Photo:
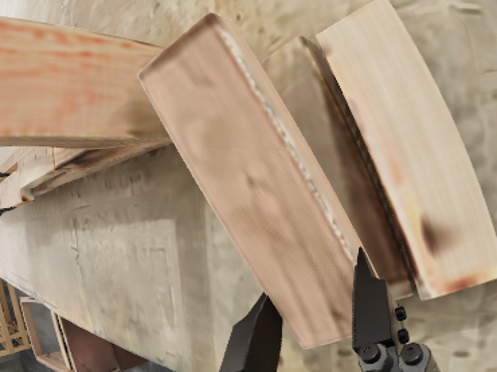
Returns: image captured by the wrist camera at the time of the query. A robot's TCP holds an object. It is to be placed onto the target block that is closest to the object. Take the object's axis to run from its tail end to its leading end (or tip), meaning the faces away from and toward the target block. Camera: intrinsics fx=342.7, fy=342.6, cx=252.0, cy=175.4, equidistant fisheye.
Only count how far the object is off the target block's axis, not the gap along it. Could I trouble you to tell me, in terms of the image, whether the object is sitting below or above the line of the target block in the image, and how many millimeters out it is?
Below, 2.3 mm

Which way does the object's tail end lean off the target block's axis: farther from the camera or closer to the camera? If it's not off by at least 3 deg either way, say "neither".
Closer

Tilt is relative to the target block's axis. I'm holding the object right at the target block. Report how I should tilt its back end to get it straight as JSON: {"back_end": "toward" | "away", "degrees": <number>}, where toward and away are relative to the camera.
{"back_end": "away", "degrees": 13}

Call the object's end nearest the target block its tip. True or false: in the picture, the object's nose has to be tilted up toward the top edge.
False

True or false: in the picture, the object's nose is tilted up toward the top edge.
True

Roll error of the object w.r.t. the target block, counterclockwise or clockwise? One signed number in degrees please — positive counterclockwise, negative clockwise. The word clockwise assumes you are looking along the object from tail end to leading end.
1

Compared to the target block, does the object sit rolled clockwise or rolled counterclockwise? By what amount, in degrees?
Counterclockwise, 1 deg

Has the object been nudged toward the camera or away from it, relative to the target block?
Away from it

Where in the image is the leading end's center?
x=277, y=185

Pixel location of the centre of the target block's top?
x=320, y=175

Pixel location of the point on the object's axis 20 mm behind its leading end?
x=263, y=199

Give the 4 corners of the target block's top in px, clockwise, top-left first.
x=237, y=78, x=300, y=33, x=415, y=295, x=331, y=317

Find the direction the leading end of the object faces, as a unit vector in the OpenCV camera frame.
[0.34, -0.26, 0.90]

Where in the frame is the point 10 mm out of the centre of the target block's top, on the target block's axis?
x=312, y=176

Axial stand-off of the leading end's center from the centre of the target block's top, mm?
34.7 mm

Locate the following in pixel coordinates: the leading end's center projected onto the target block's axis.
x=289, y=179

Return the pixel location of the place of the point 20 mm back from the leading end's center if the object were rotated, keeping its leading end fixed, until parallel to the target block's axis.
x=252, y=189

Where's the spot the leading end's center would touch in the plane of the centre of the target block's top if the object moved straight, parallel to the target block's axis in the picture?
x=309, y=180
